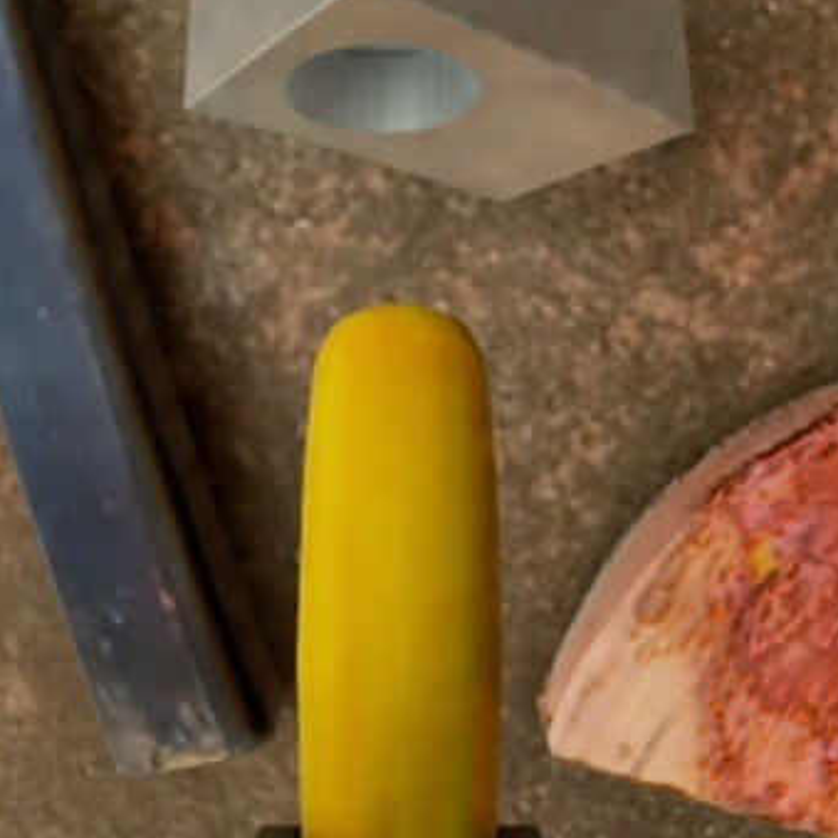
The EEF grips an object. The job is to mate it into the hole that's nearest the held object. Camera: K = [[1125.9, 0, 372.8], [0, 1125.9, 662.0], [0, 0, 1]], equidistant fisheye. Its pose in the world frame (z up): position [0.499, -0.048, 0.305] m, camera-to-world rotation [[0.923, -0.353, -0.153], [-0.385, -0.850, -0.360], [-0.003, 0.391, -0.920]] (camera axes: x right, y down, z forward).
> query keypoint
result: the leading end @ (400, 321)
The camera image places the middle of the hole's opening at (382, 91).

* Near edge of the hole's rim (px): (381, 43)
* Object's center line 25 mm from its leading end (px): (400, 482)
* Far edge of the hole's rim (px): (383, 132)
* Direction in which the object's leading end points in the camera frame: [0.01, -0.99, 0.14]
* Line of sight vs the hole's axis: 62°
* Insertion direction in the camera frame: [0.00, -1.00, -0.02]
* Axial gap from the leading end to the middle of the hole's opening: 32.6 mm
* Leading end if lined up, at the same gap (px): (383, 299)
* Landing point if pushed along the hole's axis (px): (399, 123)
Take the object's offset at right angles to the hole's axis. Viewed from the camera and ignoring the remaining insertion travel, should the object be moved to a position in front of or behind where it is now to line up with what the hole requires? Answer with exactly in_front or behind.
in_front
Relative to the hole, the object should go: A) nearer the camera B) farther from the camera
A
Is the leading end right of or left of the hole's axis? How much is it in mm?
2.4 mm right
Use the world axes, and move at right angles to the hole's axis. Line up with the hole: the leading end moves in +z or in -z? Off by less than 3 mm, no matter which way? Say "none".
+z
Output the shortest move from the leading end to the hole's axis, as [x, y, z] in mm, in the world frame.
[-0.8, 4.8, 10.2]
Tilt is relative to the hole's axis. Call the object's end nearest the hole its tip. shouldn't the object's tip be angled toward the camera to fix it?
yes
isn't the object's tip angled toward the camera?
no
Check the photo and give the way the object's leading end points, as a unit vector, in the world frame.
[0.34, 0.79, -0.52]
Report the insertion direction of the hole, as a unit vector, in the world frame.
[0.35, 0.86, -0.37]
